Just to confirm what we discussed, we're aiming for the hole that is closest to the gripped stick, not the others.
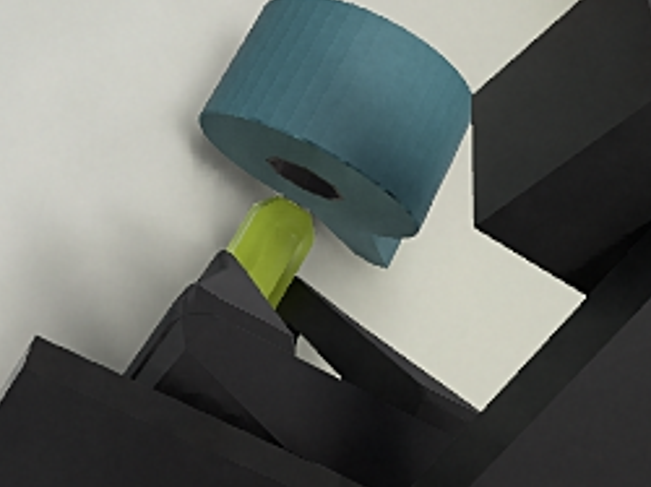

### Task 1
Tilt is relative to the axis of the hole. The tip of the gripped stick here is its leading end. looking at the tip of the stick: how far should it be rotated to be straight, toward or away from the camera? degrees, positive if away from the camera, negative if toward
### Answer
+14°
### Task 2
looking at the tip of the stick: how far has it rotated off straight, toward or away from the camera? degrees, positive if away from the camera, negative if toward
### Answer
-14°
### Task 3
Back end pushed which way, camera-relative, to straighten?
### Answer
Toward the camera.
